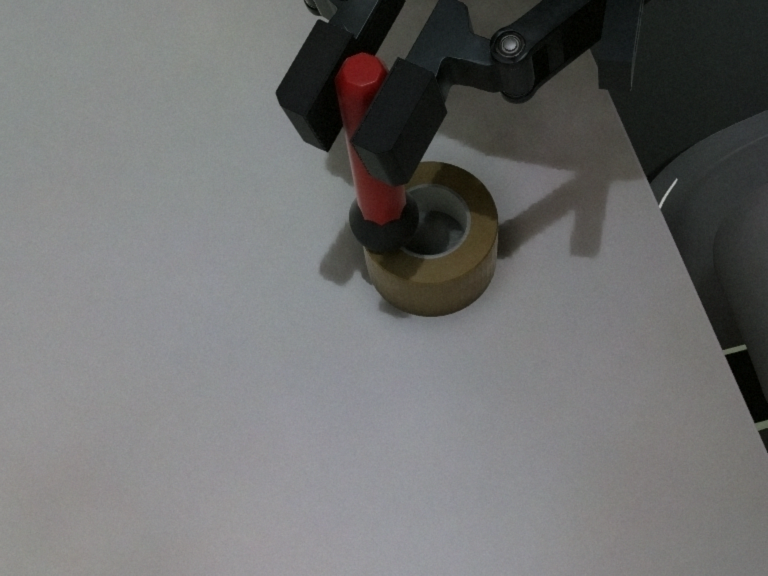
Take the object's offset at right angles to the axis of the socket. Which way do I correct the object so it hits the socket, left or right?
right

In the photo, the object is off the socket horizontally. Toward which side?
The left side
